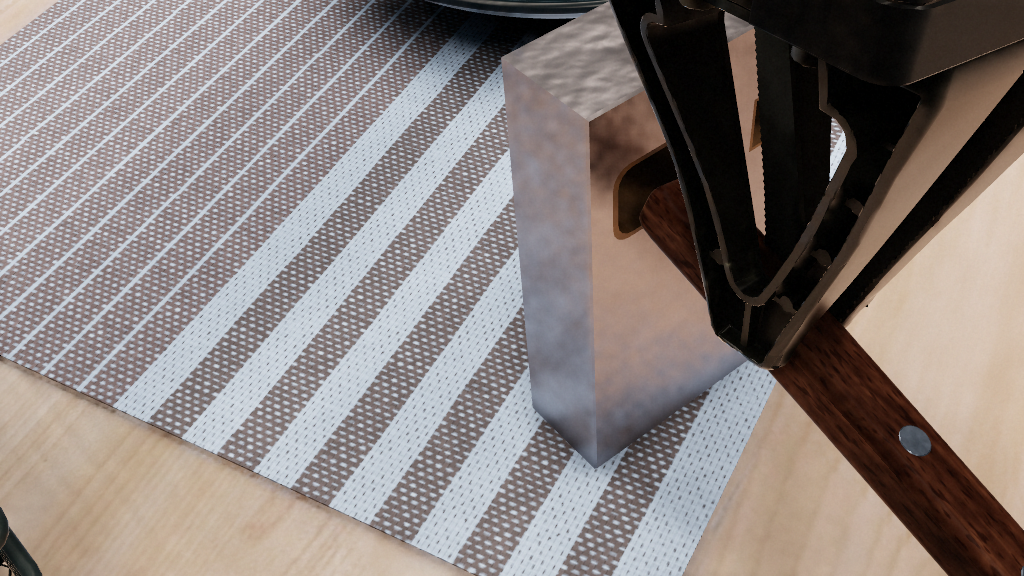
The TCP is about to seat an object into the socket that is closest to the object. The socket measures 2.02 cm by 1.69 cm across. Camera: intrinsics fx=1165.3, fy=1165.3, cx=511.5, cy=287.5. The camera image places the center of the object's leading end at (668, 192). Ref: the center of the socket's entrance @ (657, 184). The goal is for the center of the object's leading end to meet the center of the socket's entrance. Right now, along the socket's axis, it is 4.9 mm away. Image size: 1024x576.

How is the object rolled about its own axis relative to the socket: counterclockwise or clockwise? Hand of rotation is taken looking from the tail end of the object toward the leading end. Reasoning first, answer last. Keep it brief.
Across its leading end, its midline runs from (641, 203) to (694, 181)
Matched to the socket, that would run from (639, 208) to (696, 176)
So it's rolled about 12° clockwise
So: Clockwise

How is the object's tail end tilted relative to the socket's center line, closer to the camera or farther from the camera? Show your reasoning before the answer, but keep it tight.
If it were straight, the object would be seen about 59° from end-on
It's seen about 69° from end-on
Its tail end leans 69 - 59 = 10° farther from the camera, so its leading end points closer to the camera
So: Farther

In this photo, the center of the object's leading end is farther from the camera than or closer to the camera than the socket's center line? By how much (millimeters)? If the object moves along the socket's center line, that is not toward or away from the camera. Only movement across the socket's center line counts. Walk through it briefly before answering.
Leading end at (668, 192), socket at (657, 184)
Gap along the axis ≈ 4.9 mm
Pushed straight in, it lands at (650, 179)
Its miss has a component of 9.0 px closer to the camera
Scale that way ≈ 2.8 px/mm
Offset = 9.0 / 2.8 = 3.2 mm
So: Closer, 3.2 mm

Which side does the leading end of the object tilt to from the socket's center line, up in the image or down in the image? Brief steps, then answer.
Leading end at (668, 192)
50 mm back along its center line: (849, 396)
If it were straight, that would be at (878, 348)
The difference has a component of 58.0 px down in the image
At about 6.03 px/mm, that's 58.0 / 6.03 = 9.6 mm
Its tail end leans asin(9.6 / 50) = 11° that way, so its leading end points up in the image
So: Up
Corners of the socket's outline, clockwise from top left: (618, 175), (698, 127), (694, 192), (618, 240)
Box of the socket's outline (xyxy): [618, 127, 698, 240]
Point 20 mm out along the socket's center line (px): (732, 239)
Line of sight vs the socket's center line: 58°
